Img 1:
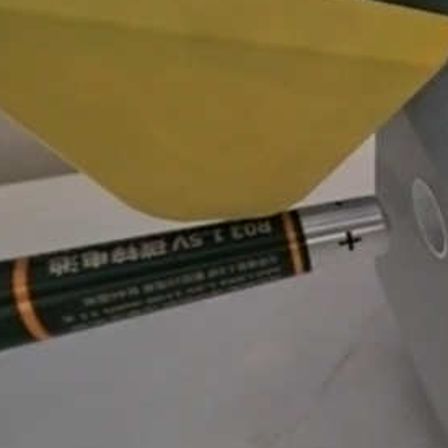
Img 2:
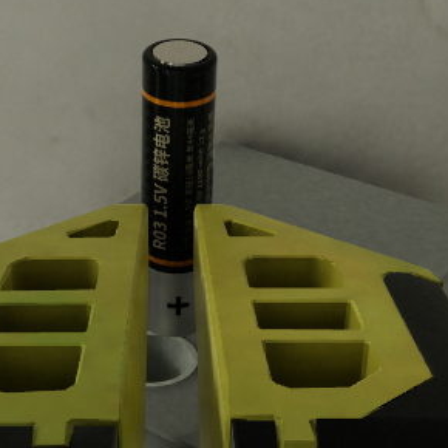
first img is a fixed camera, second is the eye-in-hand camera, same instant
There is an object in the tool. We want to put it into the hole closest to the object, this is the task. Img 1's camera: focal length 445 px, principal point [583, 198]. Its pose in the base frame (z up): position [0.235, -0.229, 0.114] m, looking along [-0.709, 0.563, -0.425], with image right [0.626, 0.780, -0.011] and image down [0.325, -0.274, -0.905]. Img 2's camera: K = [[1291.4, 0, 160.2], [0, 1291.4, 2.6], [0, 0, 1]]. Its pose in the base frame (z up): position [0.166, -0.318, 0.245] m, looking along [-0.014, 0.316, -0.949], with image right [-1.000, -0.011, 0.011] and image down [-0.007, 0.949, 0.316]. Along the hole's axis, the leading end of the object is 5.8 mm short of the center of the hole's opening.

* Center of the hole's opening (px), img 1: [429, 219]
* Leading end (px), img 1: [388, 222]
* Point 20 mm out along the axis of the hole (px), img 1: [296, 259]
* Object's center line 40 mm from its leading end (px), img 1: [31, 299]
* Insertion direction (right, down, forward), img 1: [0.78, -0.27, 0.56]
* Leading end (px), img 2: [173, 324]
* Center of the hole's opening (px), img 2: [150, 357]
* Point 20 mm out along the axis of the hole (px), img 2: [151, 238]
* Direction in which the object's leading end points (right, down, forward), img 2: [-0.02, 0.92, 0.40]
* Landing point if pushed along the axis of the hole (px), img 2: [172, 357]
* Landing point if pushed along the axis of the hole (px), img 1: [421, 212]
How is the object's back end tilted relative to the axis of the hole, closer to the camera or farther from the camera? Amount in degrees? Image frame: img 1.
Closer, 2 deg
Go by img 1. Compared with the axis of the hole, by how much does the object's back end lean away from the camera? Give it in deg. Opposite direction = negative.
-2
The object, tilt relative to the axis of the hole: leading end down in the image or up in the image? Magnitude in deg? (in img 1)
Down, 5 deg
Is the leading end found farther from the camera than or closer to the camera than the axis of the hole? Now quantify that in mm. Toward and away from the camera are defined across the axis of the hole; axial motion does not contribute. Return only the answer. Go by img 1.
Farther, 3 mm
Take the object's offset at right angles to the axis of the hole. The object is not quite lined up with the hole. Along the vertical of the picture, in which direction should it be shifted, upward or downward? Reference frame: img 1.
Downward
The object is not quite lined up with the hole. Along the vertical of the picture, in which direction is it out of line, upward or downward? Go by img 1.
Upward
